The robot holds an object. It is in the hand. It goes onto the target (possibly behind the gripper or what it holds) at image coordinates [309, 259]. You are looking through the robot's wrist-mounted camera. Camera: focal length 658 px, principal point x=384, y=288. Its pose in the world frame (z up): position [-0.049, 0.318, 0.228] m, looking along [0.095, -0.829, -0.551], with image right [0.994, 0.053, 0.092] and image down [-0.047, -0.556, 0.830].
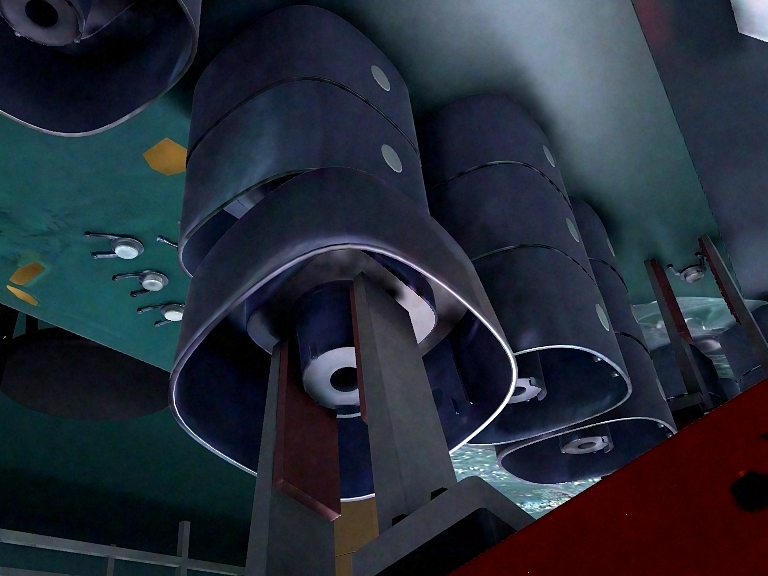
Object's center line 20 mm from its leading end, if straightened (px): x=340, y=353
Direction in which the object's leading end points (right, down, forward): [-0.13, -0.58, 0.81]
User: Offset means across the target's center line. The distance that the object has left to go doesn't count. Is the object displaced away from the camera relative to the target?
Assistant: No
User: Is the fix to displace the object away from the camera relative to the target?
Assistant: Yes
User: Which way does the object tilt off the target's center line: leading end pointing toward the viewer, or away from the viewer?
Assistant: Away
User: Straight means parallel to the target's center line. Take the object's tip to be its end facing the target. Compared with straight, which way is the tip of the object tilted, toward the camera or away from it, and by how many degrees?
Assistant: Away from the camera, 21°
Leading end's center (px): x=336, y=297
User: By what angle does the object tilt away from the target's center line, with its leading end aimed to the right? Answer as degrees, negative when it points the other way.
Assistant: -2
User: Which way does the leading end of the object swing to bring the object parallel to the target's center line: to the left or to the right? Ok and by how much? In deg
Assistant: 2 degrees right
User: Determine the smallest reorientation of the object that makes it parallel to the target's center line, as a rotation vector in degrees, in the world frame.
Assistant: [21, -2, 0]
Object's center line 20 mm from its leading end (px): x=341, y=337
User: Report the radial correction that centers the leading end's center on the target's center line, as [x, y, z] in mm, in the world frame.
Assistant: [-8.4, -17.3, 0.0]
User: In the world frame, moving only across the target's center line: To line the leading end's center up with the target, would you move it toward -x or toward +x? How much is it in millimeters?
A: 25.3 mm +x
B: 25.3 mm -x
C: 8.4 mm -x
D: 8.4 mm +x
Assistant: C
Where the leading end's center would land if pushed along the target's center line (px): x=332, y=227
